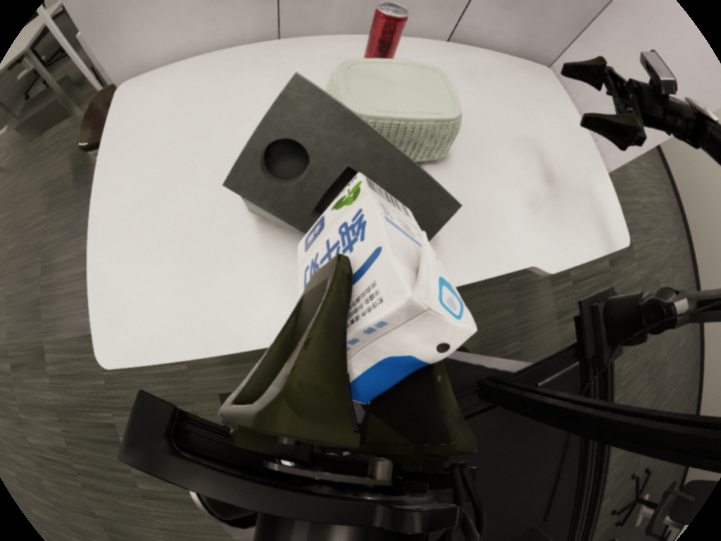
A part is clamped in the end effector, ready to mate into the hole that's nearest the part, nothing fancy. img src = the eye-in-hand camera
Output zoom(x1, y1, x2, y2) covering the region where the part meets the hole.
zoom(200, 70, 550, 420)
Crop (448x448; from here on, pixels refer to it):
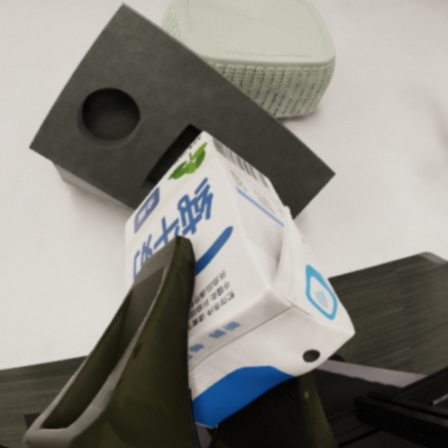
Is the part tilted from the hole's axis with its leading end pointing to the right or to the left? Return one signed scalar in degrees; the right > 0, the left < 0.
3
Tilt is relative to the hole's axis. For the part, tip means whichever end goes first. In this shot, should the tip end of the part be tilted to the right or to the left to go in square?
It should be tilted to the left.
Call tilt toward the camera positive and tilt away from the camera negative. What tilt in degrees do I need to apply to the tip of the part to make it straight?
-3°
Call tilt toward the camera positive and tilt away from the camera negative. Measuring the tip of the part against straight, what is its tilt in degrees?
+3°
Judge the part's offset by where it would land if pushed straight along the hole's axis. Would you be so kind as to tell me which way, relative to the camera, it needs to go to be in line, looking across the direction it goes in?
Away from the camera
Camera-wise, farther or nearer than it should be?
Nearer
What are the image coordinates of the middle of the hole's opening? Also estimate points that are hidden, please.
(187, 170)
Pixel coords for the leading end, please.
(195, 197)
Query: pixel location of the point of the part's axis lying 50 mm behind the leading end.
(207, 257)
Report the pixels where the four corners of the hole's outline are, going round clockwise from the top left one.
(188, 121), (235, 155), (185, 215), (138, 186)
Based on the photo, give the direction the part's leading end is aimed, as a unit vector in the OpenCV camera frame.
[-0.12, -0.61, 0.78]
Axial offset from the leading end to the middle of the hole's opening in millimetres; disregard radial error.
104 mm
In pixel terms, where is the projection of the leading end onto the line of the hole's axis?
(207, 238)
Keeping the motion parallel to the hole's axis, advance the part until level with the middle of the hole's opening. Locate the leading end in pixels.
(178, 141)
